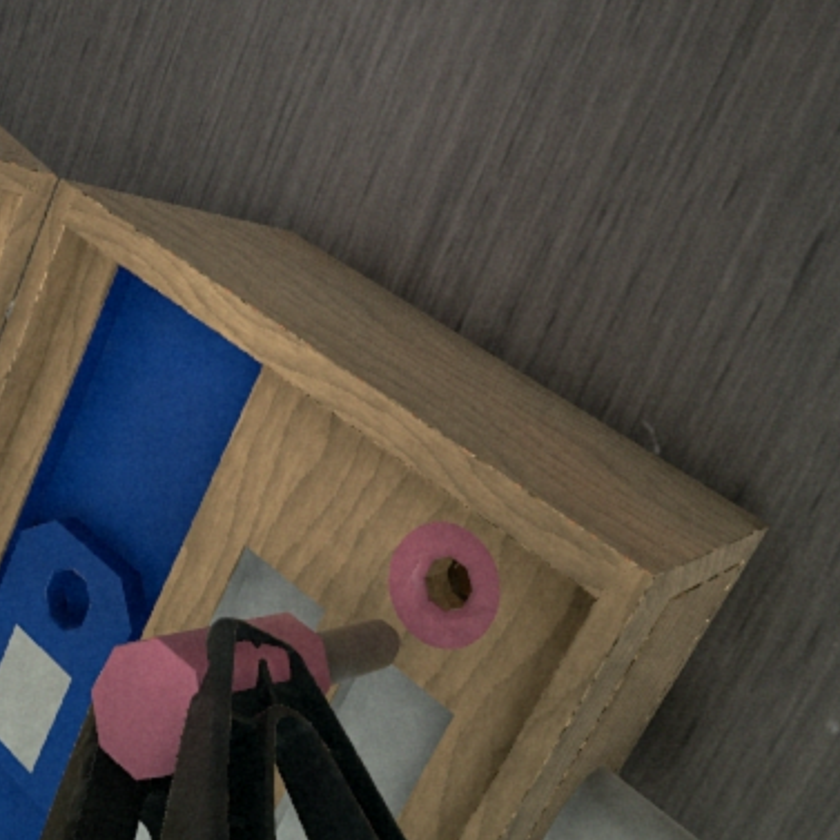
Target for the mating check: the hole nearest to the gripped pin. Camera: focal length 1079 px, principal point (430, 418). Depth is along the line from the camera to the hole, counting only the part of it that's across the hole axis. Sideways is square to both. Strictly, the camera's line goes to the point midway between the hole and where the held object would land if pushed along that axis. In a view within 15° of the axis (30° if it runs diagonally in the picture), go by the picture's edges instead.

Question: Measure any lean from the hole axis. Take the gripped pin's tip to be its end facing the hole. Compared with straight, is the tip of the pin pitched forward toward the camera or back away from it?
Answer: The tip is pitched back away from the camera.
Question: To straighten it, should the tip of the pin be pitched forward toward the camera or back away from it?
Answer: The tip should be pitched forward toward the camera.
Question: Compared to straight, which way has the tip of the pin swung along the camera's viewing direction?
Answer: Away from the camera
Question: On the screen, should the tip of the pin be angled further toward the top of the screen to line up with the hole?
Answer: Yes
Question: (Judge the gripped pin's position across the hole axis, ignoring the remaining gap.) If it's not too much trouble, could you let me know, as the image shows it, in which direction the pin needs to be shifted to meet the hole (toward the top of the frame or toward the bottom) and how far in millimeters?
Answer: Toward the top of the frame, 6 mm
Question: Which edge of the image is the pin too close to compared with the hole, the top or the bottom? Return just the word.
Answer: bottom
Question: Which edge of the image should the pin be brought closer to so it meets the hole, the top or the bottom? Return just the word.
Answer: top
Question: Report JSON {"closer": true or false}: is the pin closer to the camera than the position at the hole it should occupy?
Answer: {"closer": false}
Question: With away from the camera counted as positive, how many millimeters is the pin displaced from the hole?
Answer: 5 mm
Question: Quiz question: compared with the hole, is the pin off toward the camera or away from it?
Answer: Away from it
